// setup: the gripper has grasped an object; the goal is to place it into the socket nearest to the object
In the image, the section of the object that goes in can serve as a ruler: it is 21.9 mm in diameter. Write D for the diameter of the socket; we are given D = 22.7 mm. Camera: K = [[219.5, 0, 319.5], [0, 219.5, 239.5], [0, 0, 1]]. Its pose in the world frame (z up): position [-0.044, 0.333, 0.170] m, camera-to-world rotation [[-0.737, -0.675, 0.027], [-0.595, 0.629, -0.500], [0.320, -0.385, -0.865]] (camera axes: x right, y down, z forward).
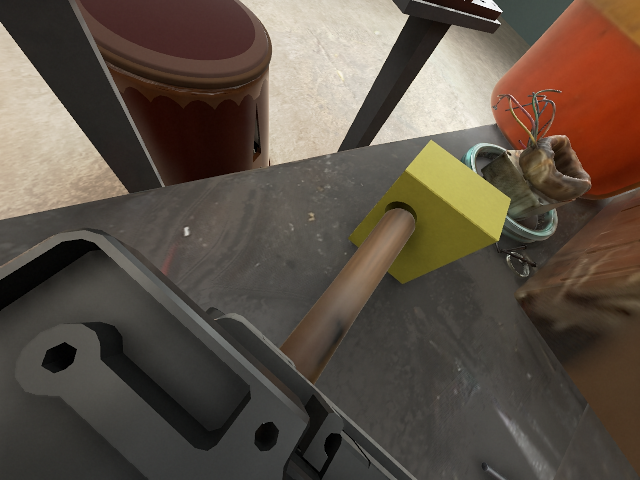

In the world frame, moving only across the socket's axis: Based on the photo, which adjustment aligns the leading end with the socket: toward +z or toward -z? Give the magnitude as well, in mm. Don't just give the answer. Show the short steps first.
Move to the right ≈ -2.2 mm, along [-0.97, 0.00, 0.24]
Move away from the viewer ≈ 0.0 mm, along [-0.24, 0.00, -0.97]
z: -2.2 × 0.24 + 0.0 × -0.97 = -0.5 mm
Final answer: 0.5 mm -z
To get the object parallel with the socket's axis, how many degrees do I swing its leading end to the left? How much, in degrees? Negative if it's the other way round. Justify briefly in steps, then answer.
Leading end at (402, 218)
50 mm back along its center line: (364, 270)
If it were straight, that would be at (366, 268)
The difference has a component of 0.9 px to the left
At about 1.78 px/mm, that's 0.9 / 1.78 = 0.5 mm
Its back end leans asin(0.5 / 50) = 1° that way, so its leading end points to the right
Final answer: 1
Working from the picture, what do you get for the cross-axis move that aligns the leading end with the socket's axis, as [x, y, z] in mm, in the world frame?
[2.1, 0.0, -0.5]
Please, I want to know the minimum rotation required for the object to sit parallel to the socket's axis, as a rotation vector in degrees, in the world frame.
[4, 0, 0]
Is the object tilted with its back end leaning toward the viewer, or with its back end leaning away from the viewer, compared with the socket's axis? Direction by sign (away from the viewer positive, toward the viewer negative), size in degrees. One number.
4
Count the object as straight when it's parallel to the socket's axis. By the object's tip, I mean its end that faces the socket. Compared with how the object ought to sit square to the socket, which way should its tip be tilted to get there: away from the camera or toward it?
Away from the camera
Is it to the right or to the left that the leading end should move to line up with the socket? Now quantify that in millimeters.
2.2 mm left
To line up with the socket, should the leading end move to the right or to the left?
Left
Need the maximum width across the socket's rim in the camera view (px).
34
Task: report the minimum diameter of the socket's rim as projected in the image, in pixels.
25
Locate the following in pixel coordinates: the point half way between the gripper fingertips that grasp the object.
(244, 423)
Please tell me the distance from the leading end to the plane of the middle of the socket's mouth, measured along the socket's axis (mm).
1.2
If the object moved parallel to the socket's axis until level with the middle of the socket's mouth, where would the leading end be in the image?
(402, 217)
